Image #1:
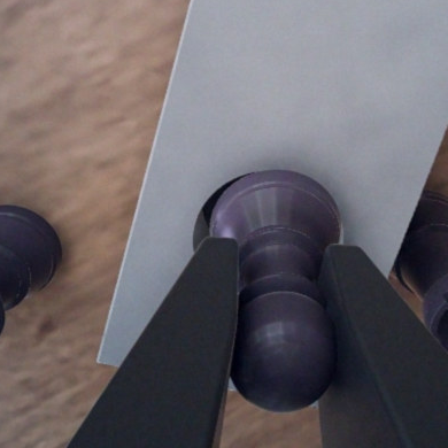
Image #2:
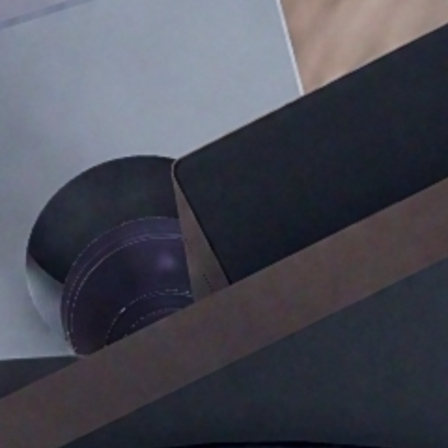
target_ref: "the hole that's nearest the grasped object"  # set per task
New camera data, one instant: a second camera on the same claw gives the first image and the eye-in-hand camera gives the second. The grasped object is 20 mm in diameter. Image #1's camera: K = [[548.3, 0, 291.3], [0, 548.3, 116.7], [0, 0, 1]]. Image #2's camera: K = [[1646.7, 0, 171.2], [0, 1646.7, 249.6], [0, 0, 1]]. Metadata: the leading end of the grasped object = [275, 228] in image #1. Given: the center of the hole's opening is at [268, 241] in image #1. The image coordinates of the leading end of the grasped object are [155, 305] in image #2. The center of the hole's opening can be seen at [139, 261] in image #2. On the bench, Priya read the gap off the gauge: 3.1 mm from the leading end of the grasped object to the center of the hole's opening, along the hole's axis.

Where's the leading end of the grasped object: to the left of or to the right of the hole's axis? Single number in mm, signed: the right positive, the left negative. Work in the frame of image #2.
0.2
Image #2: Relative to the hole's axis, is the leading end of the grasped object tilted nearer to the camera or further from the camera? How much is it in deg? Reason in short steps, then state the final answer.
Leading end at [155, 305]
10 mm back along its center line: [167, 345]
If it were straight, that would be at [169, 350]
The difference has a component of 5.6 px nearer to the camera
At about 8.67 px/mm, that's 5.6 / 8.67 = 0.6 mm
Its rear end leans asin(0.6 / 10) = 3° that way, so its leading end points further from the camera
Final answer: 3° further
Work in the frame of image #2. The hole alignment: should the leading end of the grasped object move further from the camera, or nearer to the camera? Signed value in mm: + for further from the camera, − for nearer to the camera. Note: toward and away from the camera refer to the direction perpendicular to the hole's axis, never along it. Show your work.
Image #2: leading end at [155, 305], hole at [139, 261]
Image #1: leading end at [275, 228], hole at [268, 241]
Let g be the gap along the axis, d the offset away from image #2's camera, and s the offset to the right in image #2
s ≈ 0.2 mm
In image #2 it looks 4.9 mm out along the axis: 0.45 g + 0.89 d = 4.9
In image #1 it looks -1.9 mm out along the axis: 0.47 g - 0.83 d - 0.3 s = -1.9
Solving: g = 3.1 mm, d = 4.0 mm
Final answer: -4.0
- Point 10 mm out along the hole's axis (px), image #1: [270, 275]
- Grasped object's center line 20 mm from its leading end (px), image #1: [280, 315]
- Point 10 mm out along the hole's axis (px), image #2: [153, 303]
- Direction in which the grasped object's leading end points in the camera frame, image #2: [-0.13, -0.37, 0.92]
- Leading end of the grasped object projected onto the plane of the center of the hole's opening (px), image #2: [150, 291]
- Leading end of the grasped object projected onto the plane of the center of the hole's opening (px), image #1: [275, 219]
